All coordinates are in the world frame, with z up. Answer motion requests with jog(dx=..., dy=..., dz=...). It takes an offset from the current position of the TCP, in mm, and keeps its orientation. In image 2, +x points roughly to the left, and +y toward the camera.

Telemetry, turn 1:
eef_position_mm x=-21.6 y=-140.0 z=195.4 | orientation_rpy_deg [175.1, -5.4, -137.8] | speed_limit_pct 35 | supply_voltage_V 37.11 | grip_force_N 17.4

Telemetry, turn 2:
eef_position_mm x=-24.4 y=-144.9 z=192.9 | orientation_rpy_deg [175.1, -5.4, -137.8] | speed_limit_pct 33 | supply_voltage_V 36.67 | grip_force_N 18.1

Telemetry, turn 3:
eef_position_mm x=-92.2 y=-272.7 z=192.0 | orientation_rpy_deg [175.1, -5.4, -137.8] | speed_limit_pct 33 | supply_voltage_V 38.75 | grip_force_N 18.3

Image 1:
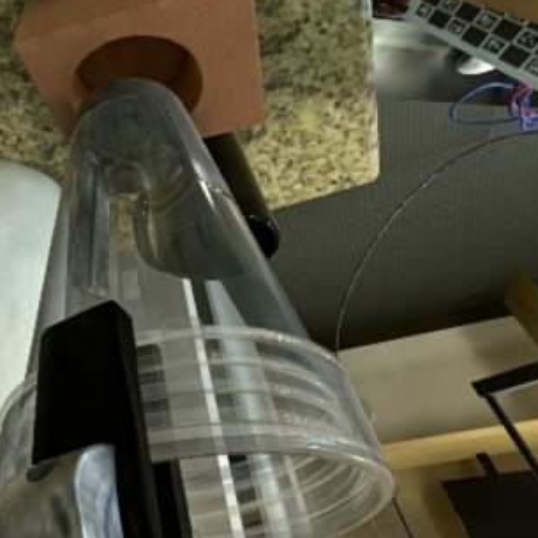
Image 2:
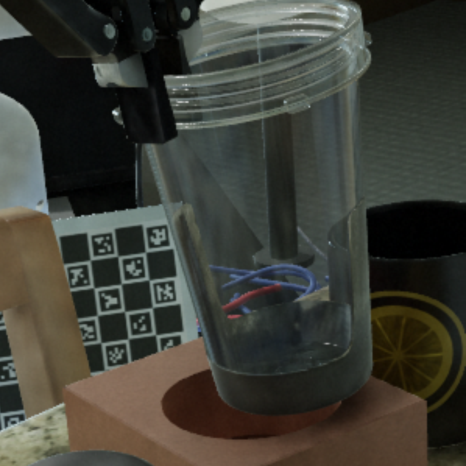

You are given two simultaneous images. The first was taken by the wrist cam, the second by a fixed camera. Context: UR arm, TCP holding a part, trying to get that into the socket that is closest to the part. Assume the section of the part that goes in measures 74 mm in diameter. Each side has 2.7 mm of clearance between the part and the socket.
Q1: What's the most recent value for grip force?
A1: 18.3 N
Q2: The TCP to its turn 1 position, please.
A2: jog(dx=70.6, dy=132.7, dz=3.4)
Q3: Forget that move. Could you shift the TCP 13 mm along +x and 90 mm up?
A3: jog(dx=13.0, dy=0.0, dz=90.0)
